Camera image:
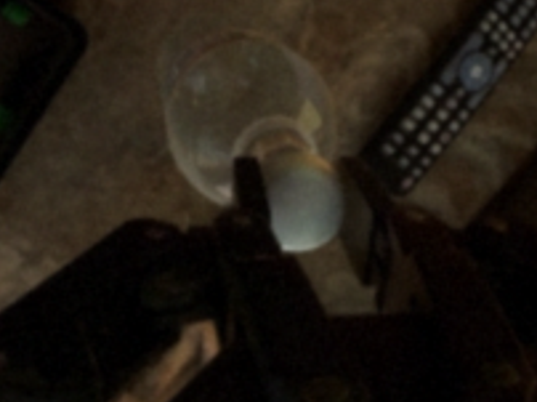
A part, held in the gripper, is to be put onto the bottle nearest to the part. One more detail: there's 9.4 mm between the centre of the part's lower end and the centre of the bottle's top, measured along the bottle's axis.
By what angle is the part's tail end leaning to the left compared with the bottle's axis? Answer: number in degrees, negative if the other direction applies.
6
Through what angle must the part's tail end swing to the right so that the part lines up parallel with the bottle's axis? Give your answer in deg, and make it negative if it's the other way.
6
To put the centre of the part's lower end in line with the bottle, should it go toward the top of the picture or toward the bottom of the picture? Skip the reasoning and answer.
Up
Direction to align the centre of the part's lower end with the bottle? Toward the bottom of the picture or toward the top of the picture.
Up
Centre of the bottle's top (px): (285, 173)
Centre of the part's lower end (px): (295, 196)
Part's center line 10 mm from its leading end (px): (301, 209)
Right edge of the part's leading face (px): (340, 194)
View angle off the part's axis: 23°
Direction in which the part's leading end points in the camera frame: [-0.01, -0.22, 0.98]
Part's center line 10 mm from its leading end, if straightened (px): (304, 210)
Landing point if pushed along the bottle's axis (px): (287, 184)
